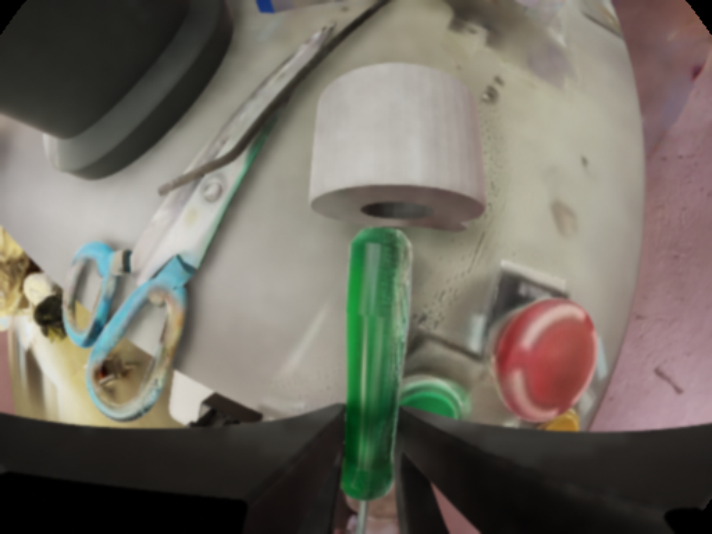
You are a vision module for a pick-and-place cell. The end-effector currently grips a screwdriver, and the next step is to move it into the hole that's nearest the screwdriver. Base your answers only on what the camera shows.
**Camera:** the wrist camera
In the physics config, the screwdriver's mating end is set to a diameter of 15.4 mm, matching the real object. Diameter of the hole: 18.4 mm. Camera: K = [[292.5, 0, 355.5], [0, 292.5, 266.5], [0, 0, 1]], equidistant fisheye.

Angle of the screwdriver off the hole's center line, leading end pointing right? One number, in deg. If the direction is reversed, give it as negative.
0
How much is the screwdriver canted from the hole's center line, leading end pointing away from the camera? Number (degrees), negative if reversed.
0
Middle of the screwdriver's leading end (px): [381, 228]
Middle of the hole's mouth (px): [397, 211]
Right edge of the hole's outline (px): [434, 213]
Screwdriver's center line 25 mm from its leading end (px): [376, 331]
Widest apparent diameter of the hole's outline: 74 px
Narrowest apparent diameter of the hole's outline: 17 px
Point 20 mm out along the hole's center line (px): [394, 292]
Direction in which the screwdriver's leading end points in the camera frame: [0.05, -1.00, 0.03]
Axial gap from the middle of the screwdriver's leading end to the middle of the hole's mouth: 4.6 mm
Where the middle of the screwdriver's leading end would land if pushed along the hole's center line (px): [382, 210]
